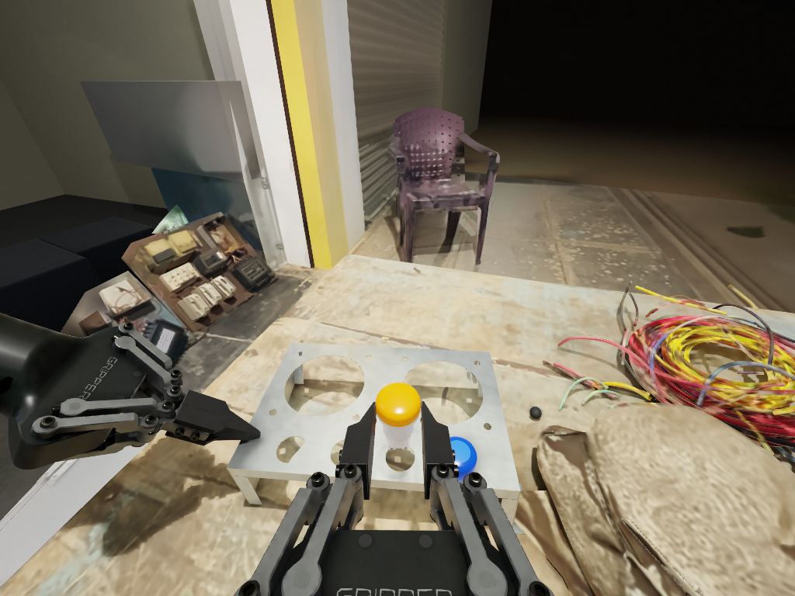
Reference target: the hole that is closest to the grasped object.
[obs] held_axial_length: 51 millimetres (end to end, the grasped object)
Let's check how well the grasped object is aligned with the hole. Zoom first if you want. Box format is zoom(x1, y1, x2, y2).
zoom(340, 370, 470, 500)
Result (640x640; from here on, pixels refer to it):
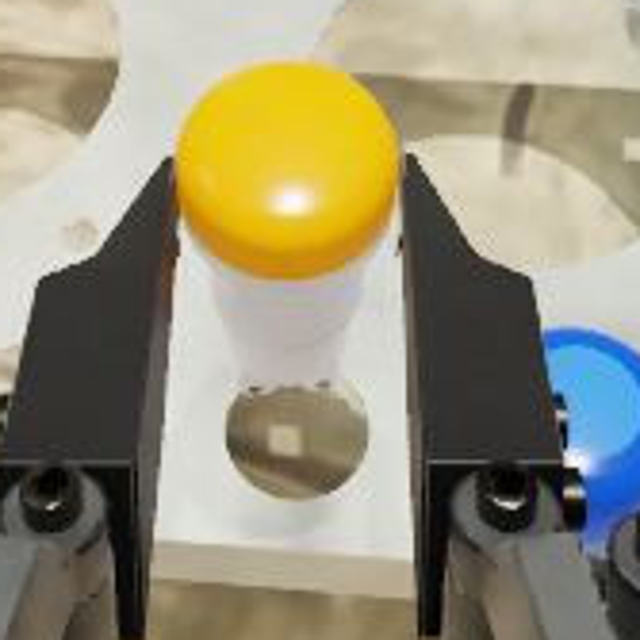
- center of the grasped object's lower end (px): [285, 358]
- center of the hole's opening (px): [297, 428]
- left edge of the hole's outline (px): [223, 428]
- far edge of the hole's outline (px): [296, 360]
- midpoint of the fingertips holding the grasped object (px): [286, 159]
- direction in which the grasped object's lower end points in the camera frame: [0.00, 0.80, 0.60]
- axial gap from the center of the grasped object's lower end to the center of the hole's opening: 21.9 mm
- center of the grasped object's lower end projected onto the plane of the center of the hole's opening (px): [286, 445]
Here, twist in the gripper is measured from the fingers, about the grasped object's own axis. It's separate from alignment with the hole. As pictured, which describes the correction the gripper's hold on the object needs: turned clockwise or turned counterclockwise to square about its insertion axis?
It needs to be turned clockwise.
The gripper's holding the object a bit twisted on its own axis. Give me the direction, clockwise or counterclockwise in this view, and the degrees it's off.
Counterclockwise, 5.0°
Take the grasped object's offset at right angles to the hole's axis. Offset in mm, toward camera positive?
2.7 mm
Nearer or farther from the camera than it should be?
nearer
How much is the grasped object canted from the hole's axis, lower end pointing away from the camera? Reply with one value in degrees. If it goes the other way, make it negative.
2.9
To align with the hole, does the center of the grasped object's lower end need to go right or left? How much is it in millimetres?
right, 1.6 mm
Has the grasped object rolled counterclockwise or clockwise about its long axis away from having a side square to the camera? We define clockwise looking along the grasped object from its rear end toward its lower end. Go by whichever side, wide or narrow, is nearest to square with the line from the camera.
counterclockwise
